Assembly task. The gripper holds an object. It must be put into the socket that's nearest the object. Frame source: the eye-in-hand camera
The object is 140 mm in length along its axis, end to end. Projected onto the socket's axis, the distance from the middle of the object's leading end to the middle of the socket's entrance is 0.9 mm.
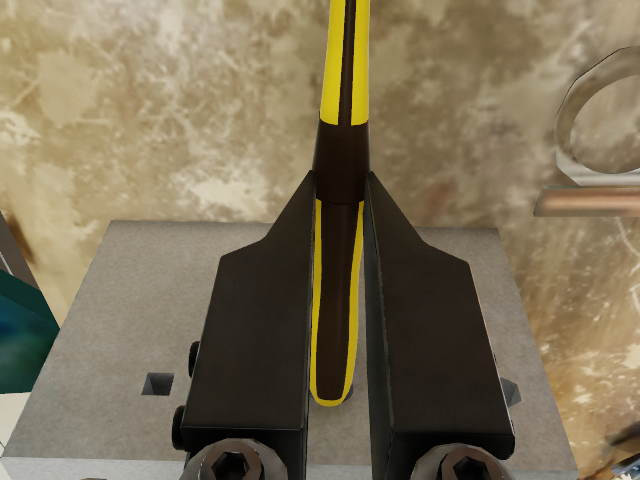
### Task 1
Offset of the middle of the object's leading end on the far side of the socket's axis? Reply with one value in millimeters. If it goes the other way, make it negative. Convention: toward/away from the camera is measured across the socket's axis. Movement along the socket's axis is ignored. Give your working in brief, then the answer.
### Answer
Leading end at (328, 402), socket at (330, 387)
Gap along the axis ≈ 0.9 mm
Pushed straight in, it lands at (328, 404)
Its miss has a component of 16.5 px nearer to the camera
Scale that way ≈ 3.25 px/mm
Offset = 16.5 / 3.25 = 5.1 mm
Answer: -5.1
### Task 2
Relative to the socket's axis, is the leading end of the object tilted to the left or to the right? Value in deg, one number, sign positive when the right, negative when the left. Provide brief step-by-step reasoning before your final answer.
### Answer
Leading end at (328, 402)
50 mm back along its center line: (336, 250)
If it were straight, that would be at (334, 253)
The difference has a component of 2.6 px to the right
At about 4.97 px/mm, that's 2.6 / 4.97 = 0.5 mm
Its back end leans asin(0.5 / 50) = 1° that way, so its leading end points to the left
Answer: -1
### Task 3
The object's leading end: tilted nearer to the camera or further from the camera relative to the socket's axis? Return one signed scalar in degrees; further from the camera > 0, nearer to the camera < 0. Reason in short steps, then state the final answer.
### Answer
If it were straight, the object would be seen about 35° from end-on
It's seen about 36° from end-on
Its back end leans 36 - 35 = 1° further from the camera, so its leading end points nearer to the camera
Answer: -1
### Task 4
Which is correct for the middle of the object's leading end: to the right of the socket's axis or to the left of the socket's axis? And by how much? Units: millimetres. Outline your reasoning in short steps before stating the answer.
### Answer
Leading end at (328, 402), socket at (330, 387)
Gap along the axis ≈ 0.9 mm
Pushed straight in, it lands at (328, 404)
Its miss has a component of 0.7 px to the left
Scale that way ≈ 3.88 px/mm
Offset = 0.7 / 3.88 = 0.2 mm
Answer: left, 0.2 mm
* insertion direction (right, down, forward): [-0.01, 0.77, 0.64]
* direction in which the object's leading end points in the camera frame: [-0.02, 0.78, 0.62]
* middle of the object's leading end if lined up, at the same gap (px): (330, 385)
